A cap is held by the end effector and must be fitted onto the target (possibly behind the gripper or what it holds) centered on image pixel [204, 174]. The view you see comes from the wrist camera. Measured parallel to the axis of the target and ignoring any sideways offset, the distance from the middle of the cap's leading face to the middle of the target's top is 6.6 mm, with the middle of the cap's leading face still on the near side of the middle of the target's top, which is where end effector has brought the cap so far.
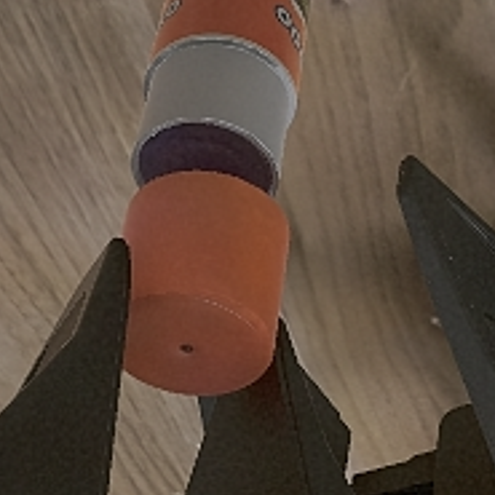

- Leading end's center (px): (207, 228)
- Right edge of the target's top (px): (278, 188)
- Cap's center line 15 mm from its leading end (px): (195, 299)
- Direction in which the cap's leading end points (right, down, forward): [0.09, -0.73, 0.68]
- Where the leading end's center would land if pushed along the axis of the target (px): (212, 200)
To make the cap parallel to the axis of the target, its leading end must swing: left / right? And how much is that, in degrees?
0.5° right
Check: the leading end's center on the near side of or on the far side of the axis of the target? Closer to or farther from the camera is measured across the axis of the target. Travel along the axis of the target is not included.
Far side
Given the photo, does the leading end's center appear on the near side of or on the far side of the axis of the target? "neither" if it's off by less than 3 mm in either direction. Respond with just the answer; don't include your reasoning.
Far side
